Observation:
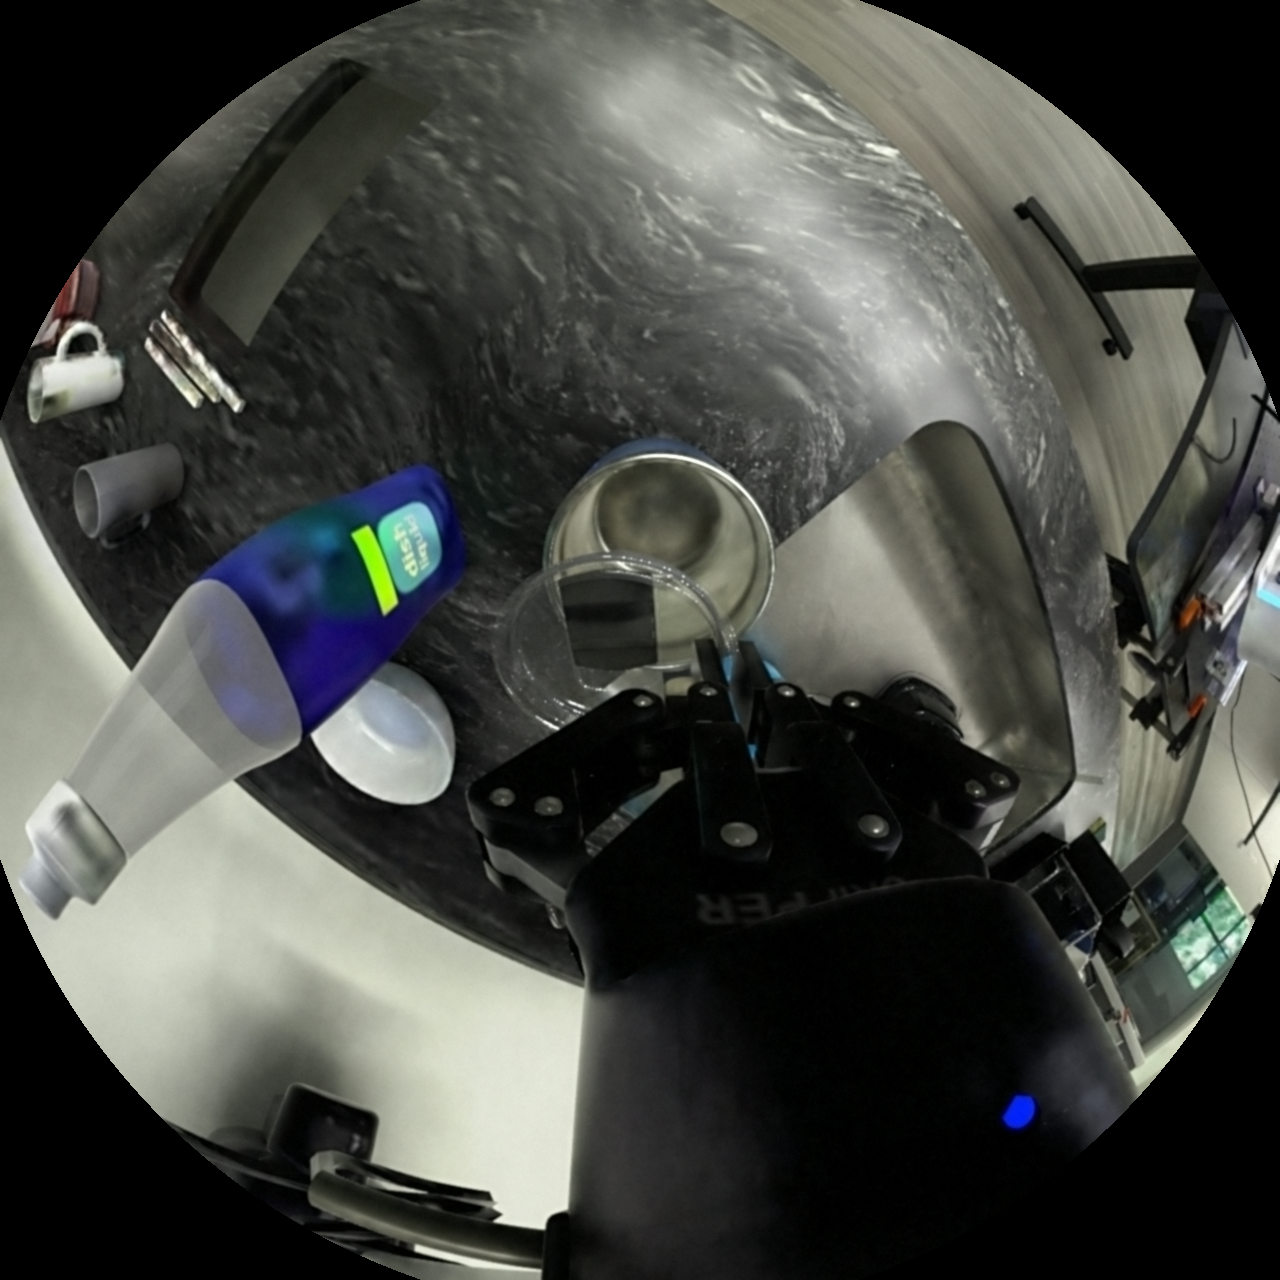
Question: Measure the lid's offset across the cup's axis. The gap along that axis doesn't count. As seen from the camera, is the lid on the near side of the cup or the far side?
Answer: far

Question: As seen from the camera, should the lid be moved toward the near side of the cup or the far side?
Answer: near

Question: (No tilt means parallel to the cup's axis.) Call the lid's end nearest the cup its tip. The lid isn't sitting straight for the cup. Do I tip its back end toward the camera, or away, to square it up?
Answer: Toward

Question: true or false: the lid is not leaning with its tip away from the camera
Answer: true

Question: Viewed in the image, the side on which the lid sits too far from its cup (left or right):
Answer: Left
